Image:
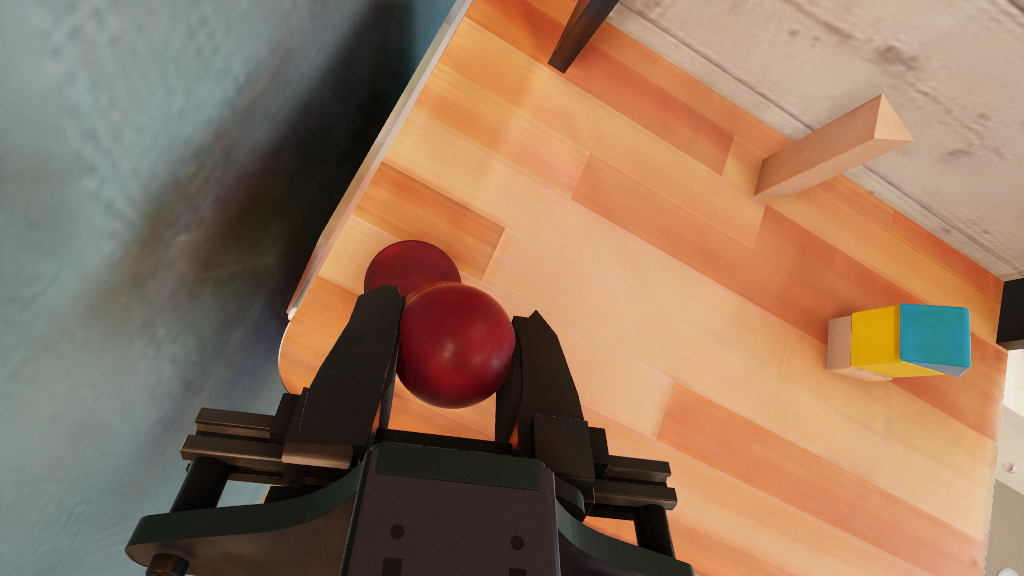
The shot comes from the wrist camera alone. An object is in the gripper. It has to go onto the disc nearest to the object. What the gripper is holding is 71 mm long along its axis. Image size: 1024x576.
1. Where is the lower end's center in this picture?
[446, 338]
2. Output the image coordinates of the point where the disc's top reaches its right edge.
[463, 290]
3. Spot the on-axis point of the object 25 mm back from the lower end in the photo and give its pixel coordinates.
[449, 341]
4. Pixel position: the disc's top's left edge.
[363, 283]
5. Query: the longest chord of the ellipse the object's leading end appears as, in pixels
115
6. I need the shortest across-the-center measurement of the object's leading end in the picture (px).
112
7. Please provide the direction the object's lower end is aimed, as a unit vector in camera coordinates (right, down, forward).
[-0.15, 0.05, 0.99]
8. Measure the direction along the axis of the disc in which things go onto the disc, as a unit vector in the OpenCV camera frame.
[-0.32, 0.20, 0.93]
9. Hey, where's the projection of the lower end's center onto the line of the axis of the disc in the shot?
[431, 267]
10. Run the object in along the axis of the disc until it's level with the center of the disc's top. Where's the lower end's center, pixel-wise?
[427, 348]
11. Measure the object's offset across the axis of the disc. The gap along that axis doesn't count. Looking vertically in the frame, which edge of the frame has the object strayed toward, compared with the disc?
The bottom edge
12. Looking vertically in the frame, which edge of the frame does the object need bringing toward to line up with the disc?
The top edge
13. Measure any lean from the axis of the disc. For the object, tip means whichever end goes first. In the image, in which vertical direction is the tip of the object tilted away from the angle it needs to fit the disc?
Up
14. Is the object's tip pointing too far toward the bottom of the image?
No
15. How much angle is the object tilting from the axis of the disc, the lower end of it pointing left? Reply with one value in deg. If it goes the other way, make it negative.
-10
